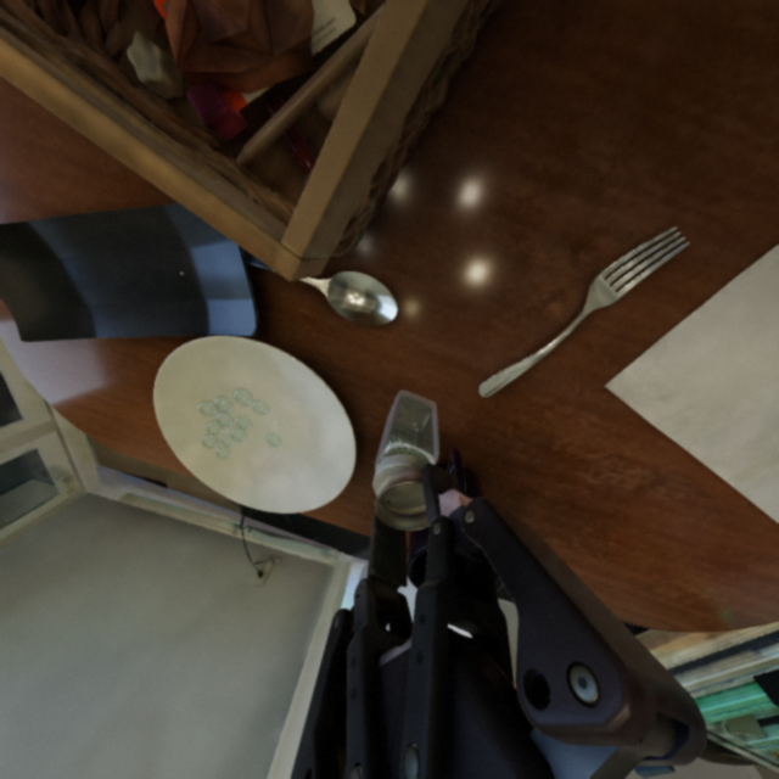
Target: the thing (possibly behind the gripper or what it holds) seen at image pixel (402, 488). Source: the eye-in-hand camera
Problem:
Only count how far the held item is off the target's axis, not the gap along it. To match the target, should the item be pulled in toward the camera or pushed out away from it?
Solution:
Pushed out

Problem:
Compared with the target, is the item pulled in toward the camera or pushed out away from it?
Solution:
Pulled in

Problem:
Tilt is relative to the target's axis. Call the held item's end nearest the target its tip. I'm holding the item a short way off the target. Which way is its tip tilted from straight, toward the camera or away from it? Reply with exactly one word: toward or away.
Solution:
toward

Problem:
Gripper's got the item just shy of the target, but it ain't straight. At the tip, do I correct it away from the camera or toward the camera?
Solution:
Away

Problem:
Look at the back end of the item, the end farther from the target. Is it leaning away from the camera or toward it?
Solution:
Away

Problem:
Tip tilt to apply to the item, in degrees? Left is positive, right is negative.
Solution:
-10°

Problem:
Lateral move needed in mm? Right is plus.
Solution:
-5.0 mm

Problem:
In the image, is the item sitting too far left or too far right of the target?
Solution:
Right

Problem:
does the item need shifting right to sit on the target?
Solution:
no
